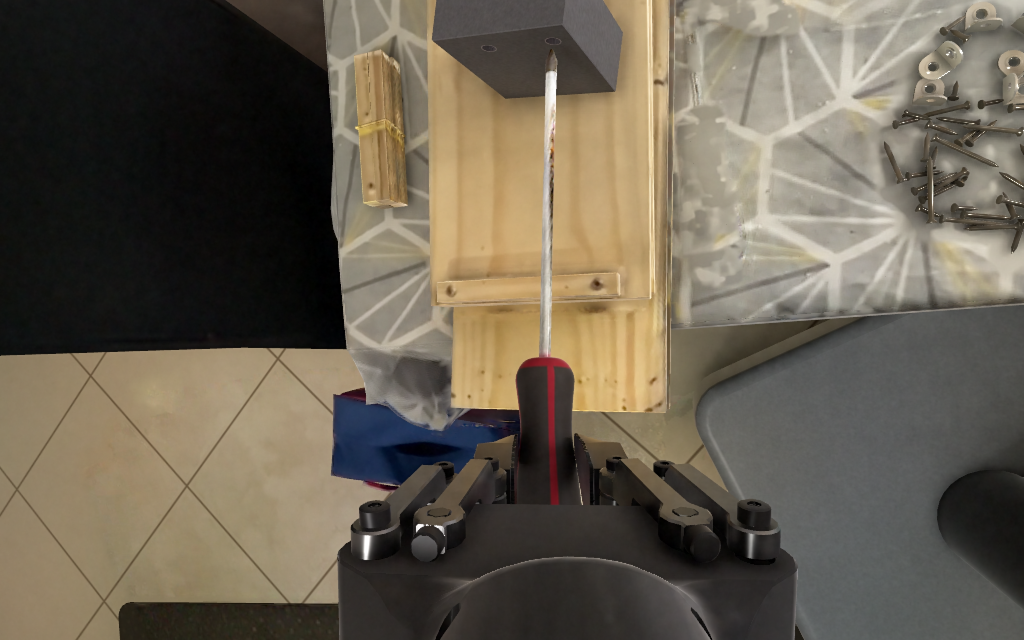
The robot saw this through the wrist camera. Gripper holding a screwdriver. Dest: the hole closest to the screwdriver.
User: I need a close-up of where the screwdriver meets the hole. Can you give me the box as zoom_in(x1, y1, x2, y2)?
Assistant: zoom_in(510, 0, 620, 110)
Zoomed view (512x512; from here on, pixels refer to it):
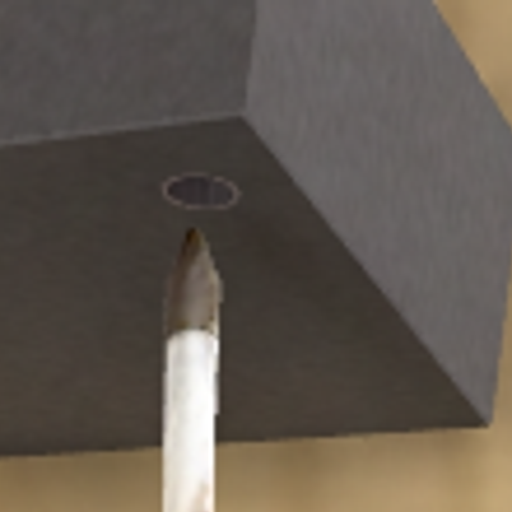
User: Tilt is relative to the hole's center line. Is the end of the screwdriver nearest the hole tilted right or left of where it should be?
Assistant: left
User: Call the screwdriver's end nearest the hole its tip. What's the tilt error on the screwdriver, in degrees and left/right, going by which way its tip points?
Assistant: 6° left
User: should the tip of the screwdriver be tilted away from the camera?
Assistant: no
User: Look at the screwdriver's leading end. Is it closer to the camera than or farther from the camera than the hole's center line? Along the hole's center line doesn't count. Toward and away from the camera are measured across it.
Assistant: Closer
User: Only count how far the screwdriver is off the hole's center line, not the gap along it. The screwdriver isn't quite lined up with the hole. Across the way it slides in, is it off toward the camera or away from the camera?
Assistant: toward
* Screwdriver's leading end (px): [193, 232]
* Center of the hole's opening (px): [200, 191]
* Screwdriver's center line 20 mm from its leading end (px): [194, 409]
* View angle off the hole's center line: 66 deg
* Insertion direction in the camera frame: [0.12, -0.99, -0.02]
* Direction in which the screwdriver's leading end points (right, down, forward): [0.01, -0.97, 0.23]
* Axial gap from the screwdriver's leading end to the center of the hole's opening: 5.7 mm
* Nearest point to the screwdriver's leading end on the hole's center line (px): [193, 249]
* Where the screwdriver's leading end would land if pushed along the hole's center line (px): [200, 175]
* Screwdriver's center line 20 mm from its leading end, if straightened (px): [168, 434]
